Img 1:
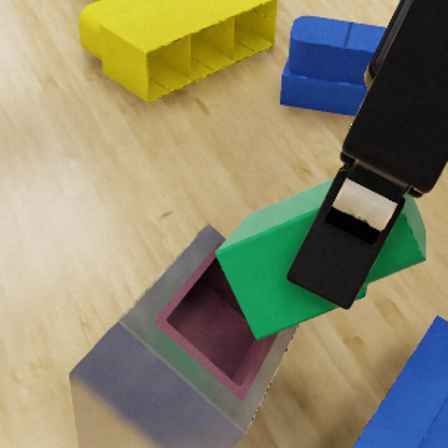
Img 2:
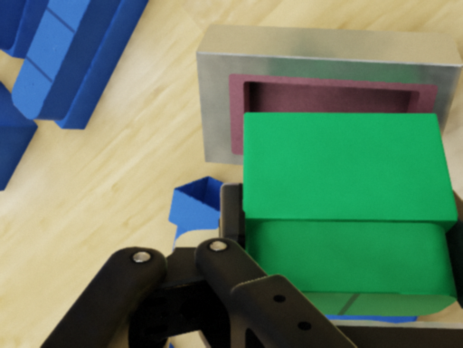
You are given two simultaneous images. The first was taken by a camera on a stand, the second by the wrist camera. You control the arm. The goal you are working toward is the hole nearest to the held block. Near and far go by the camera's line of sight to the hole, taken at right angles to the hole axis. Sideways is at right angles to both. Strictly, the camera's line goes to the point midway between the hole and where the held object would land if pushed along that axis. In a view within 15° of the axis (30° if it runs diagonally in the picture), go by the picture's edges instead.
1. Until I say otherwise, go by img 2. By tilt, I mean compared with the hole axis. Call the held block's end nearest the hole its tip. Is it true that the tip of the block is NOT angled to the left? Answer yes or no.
no
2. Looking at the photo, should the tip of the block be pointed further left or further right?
It should be pointed further right.
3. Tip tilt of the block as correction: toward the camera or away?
As correction, the tip should be tilted 23.0° away from the camera.
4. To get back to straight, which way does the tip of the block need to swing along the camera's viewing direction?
Away from the camera
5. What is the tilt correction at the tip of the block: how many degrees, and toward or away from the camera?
23.0° away from the camera
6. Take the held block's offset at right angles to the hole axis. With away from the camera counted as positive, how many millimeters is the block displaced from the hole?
-4.2 mm
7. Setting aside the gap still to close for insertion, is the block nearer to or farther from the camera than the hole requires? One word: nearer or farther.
nearer
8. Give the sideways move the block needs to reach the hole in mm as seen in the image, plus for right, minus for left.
-2.7 mm
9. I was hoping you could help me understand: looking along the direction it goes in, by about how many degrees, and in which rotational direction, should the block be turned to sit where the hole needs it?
3.0° counterclockwise
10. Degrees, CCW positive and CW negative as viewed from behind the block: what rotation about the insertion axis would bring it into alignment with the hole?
3.0°
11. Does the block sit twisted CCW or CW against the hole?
It sits twisted 3.0° CW.
